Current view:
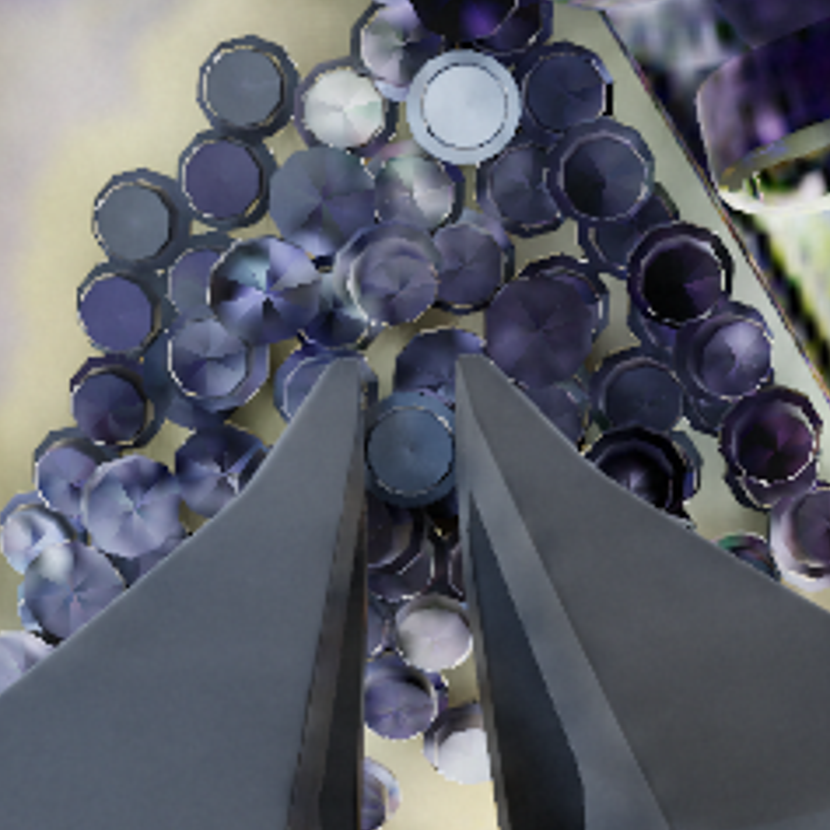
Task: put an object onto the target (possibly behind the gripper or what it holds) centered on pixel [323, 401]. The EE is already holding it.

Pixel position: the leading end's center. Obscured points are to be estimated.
[408, 449]

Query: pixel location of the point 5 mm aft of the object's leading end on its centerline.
[410, 450]

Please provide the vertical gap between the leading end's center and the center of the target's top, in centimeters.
0.62

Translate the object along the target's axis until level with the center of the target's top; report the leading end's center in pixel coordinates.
[409, 434]

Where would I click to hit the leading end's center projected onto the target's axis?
[318, 414]

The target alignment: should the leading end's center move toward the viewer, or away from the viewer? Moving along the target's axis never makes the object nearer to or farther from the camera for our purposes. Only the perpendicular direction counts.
Toward

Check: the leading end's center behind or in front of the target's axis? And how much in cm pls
0.19 cm behind
